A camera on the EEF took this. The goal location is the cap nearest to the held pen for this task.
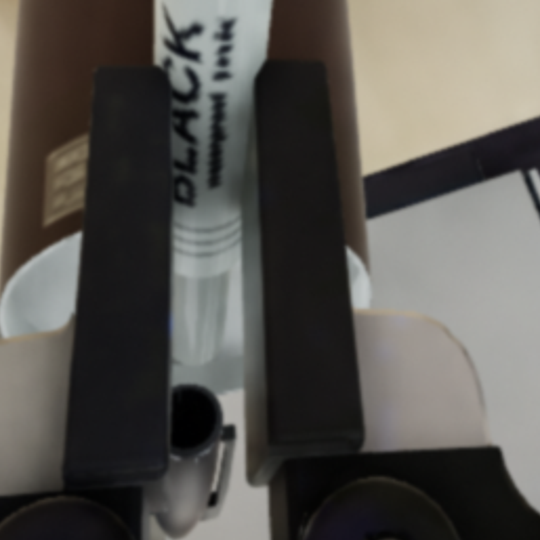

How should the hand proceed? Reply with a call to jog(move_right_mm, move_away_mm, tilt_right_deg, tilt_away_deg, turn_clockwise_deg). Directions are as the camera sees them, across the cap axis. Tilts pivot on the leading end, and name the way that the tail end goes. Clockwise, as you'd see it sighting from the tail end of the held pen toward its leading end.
jog(-0.1, -0.1, 1, 1, 0)
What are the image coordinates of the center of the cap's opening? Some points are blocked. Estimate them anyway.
(187, 418)
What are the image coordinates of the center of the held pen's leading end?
(194, 337)
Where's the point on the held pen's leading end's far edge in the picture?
(197, 310)
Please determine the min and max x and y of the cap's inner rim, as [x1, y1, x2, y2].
[157, 388, 216, 449]
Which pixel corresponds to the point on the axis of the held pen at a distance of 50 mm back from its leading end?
(207, 117)
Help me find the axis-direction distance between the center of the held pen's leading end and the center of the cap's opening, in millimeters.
27.5 mm
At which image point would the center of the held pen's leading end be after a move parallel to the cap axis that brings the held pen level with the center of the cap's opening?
(187, 417)
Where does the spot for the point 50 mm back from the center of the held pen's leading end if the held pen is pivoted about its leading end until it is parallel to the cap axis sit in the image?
(215, 110)
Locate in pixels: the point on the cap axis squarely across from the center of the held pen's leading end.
(194, 337)
